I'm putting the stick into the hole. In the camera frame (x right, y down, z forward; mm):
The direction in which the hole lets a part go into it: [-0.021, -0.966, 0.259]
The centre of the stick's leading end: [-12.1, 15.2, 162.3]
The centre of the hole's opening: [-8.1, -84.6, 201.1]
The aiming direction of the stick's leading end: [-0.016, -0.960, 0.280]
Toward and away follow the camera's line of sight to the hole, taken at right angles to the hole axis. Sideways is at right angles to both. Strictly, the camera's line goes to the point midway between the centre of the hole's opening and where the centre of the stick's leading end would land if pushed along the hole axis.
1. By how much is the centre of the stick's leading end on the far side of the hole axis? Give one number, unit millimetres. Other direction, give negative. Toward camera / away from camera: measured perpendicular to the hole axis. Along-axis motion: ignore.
-11.3

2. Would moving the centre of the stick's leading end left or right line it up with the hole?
right

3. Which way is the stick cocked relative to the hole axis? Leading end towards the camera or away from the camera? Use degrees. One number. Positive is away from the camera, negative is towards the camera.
1
